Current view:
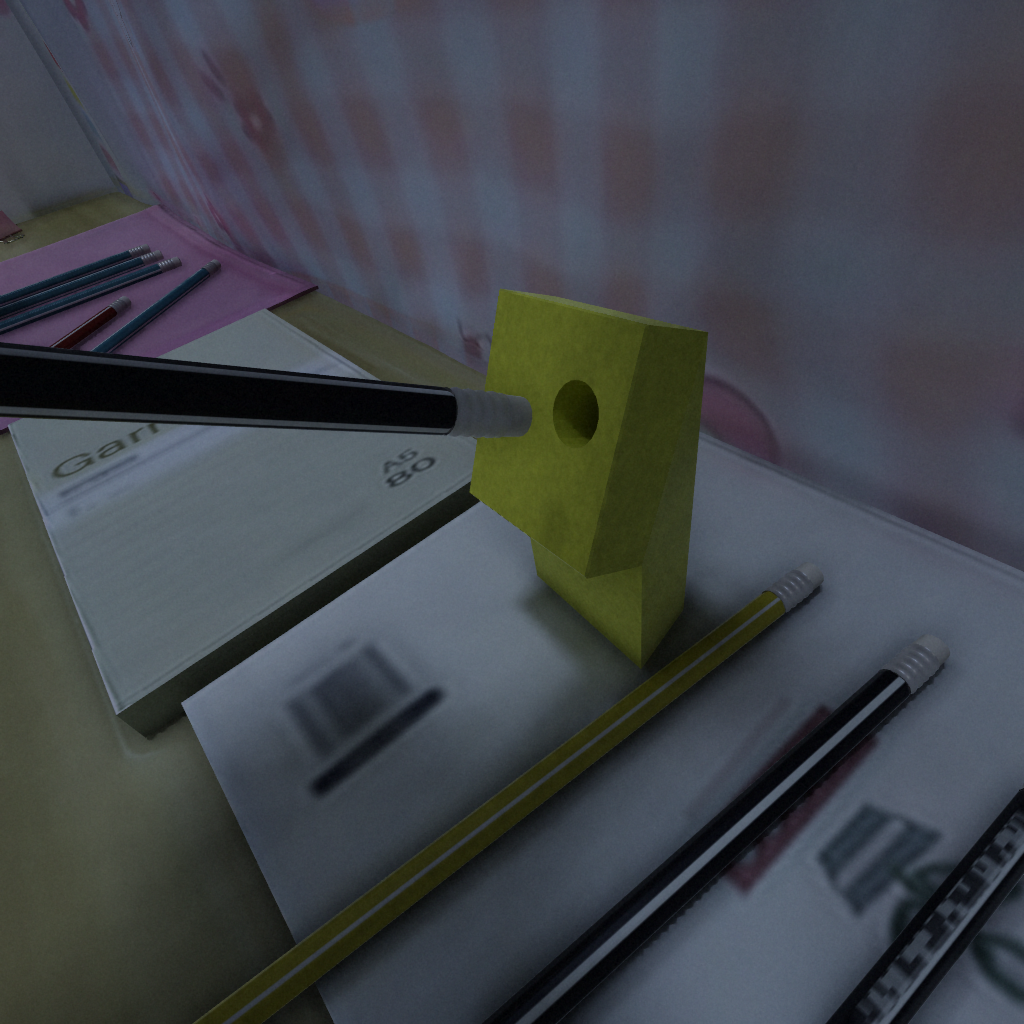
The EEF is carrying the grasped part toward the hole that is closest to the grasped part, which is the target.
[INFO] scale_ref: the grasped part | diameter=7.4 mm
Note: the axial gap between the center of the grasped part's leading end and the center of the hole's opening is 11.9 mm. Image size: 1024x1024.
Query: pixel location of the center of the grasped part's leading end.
(522, 417)

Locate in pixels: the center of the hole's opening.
(574, 414)

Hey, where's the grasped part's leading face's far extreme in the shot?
(509, 417)

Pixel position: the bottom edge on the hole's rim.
(574, 448)

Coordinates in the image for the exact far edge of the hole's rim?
(552, 414)

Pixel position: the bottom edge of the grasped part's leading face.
(521, 437)

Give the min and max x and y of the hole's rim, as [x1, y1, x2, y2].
[552, 379, 598, 448]

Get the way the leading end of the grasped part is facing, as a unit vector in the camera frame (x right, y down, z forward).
[0.78, -0.05, 0.62]

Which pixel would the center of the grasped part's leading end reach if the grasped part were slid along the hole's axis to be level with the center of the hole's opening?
(575, 416)

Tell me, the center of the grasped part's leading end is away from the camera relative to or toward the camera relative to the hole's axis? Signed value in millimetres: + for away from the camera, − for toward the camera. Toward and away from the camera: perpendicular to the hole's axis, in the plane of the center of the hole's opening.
0

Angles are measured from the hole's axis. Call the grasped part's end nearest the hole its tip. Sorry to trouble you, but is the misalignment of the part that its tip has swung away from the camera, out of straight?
Yes

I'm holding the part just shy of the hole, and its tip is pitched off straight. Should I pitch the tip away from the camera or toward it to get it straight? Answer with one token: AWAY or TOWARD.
TOWARD

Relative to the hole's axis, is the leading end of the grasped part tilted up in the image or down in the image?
down

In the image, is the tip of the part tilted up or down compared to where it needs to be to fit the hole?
down
